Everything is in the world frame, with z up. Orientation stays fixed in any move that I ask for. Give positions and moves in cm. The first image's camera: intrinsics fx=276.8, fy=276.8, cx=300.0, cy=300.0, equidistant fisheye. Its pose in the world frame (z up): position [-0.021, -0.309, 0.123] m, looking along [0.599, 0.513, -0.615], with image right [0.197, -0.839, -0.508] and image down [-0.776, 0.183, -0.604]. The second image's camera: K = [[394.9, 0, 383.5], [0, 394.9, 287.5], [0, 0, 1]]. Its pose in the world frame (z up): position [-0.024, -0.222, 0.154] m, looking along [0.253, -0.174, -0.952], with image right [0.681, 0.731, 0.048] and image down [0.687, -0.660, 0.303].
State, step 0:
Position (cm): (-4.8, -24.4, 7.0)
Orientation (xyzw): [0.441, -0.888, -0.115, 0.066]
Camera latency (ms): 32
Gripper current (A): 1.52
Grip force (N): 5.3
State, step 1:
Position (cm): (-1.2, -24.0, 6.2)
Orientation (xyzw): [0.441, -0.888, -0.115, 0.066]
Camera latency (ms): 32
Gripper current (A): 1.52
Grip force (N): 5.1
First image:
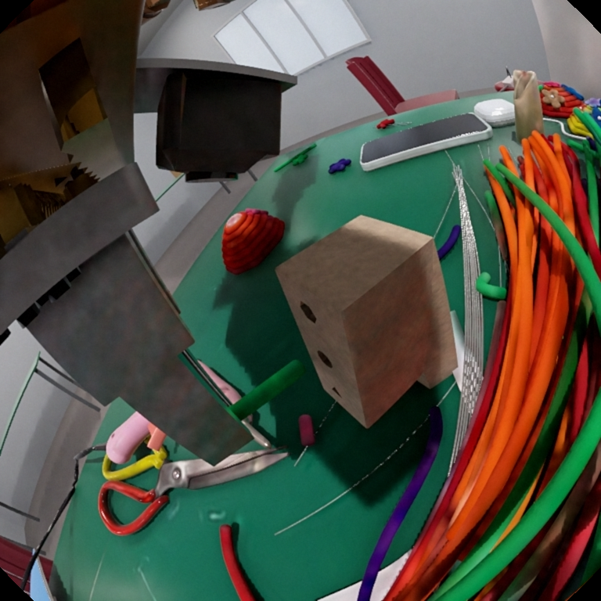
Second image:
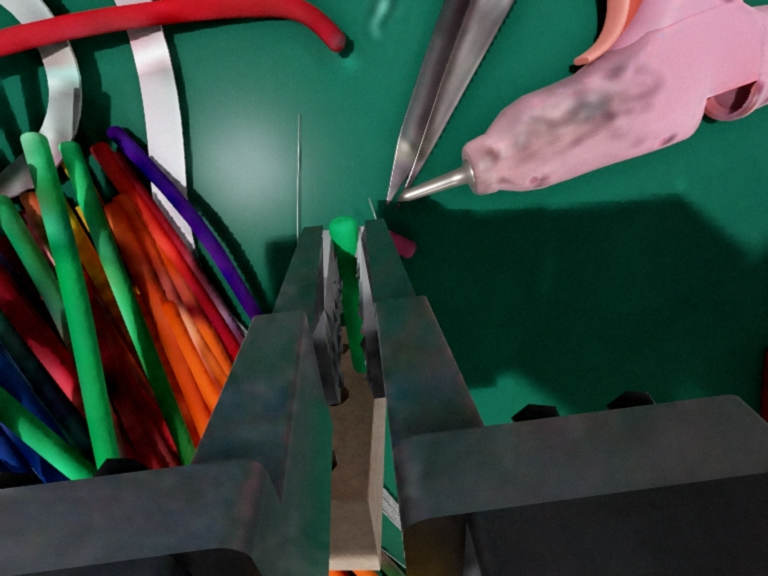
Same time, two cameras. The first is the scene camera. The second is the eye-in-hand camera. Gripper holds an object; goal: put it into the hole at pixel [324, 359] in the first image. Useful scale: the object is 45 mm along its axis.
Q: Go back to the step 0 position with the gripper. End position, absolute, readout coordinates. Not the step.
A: (-4.8, -24.4, 7.0)

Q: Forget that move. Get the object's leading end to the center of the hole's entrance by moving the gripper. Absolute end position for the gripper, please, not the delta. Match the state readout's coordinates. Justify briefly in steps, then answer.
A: Now at (-1.2, -24.0, 6.2)
Move by (-0.1, -1.0, 0.4)
x: -1.2 - 0.1 = -1.3
y: -24.0 - 1.0 = -25.0
z: 6.2 + 0.4 = 6.6
Final answer: (-1.3, -25.0, 6.6)
